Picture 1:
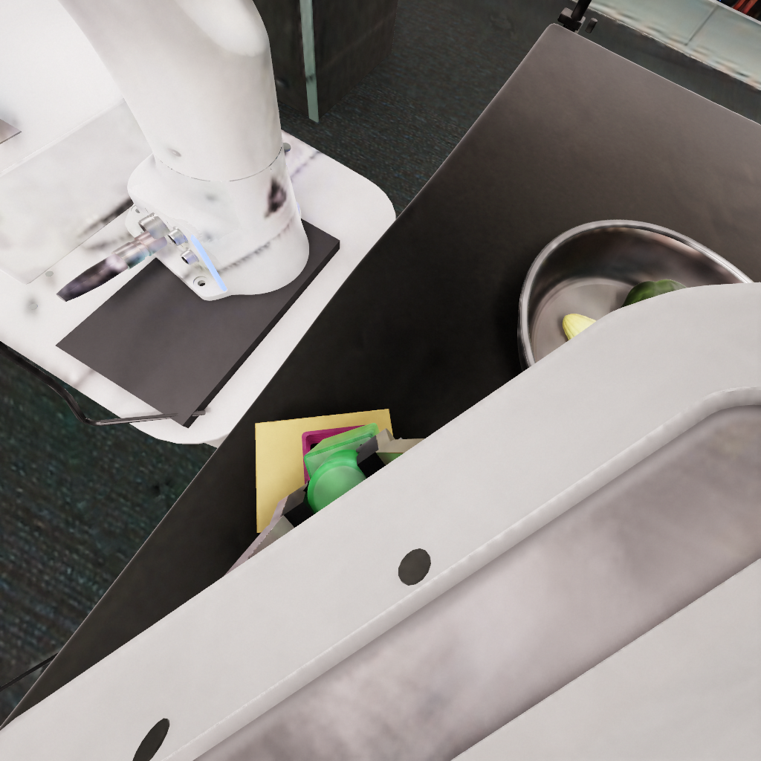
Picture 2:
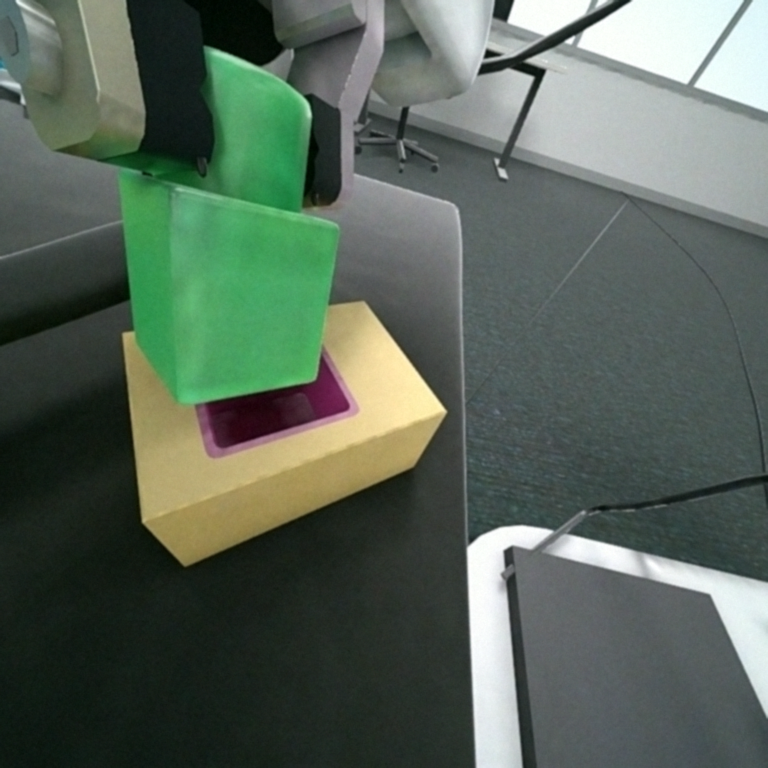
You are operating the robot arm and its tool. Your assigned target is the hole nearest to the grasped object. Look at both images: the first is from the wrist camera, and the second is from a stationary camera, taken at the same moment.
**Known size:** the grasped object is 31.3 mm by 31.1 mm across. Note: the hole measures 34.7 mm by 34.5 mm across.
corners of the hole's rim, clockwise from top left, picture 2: (189, 348), (308, 329), (353, 409), (215, 451)
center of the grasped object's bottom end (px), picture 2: (229, 363)
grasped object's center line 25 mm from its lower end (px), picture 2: (232, 256)
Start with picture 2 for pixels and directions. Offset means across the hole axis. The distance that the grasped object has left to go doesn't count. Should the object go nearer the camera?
No
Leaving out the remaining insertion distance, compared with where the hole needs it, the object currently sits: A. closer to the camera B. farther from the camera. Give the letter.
A
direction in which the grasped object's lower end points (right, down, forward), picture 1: [0.04, 0.01, 1.00]
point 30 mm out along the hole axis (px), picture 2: (265, 284)
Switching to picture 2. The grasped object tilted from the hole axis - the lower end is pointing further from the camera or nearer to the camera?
nearer
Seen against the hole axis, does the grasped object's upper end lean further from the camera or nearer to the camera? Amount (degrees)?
20° further
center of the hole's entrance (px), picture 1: (339, 462)
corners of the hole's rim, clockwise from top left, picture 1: (305, 435), (366, 428), (374, 491), (309, 501)
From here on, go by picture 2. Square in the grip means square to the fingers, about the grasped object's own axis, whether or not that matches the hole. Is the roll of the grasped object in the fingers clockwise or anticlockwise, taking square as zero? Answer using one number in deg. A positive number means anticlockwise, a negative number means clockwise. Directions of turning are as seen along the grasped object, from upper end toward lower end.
-16
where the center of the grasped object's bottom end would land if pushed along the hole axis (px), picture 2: (233, 387)
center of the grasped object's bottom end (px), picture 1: (357, 458)
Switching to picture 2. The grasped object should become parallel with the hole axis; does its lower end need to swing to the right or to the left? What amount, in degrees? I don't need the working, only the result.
9° right
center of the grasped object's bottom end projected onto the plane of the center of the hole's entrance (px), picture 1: (356, 460)
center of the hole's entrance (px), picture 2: (270, 378)
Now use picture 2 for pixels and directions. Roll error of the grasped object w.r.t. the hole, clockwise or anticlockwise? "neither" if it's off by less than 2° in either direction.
anticlockwise
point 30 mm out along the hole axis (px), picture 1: (340, 457)
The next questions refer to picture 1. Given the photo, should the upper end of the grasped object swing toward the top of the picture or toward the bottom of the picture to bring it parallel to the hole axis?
up
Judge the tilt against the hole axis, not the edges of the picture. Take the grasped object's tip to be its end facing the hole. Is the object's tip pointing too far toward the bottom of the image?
No
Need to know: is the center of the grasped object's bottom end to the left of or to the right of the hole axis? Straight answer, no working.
right
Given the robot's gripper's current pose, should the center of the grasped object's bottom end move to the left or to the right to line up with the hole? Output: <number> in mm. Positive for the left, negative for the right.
+9.5
